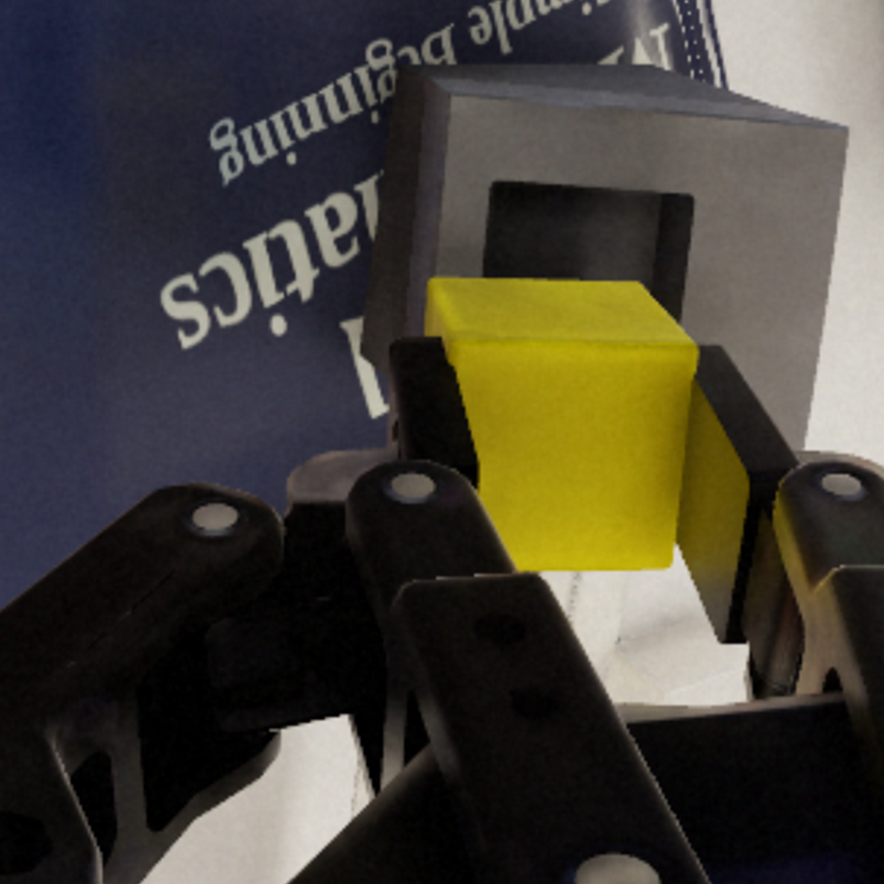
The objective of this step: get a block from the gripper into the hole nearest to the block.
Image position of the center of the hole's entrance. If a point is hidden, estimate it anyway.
(584, 290)
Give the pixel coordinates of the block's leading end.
(527, 381)
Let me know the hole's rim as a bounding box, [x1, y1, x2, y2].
[470, 179, 695, 395]
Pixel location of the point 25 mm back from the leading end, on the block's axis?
(561, 448)
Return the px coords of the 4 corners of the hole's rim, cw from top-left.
(490, 179), (695, 194), (670, 395), (470, 385)
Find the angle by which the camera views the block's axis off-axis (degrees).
21.3 deg
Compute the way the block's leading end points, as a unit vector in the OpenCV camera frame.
[-0.05, -0.21, 0.98]
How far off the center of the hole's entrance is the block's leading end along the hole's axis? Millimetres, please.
13 mm
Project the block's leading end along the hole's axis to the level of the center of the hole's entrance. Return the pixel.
(513, 357)
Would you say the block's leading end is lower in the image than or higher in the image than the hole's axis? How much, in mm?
lower, 10 mm
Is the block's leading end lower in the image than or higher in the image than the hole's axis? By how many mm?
lower, 10 mm
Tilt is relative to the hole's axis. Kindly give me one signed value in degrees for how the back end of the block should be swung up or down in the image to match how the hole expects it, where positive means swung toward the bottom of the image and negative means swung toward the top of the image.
-2.5°
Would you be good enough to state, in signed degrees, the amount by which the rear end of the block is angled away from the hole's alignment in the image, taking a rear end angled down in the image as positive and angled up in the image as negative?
+2.5°
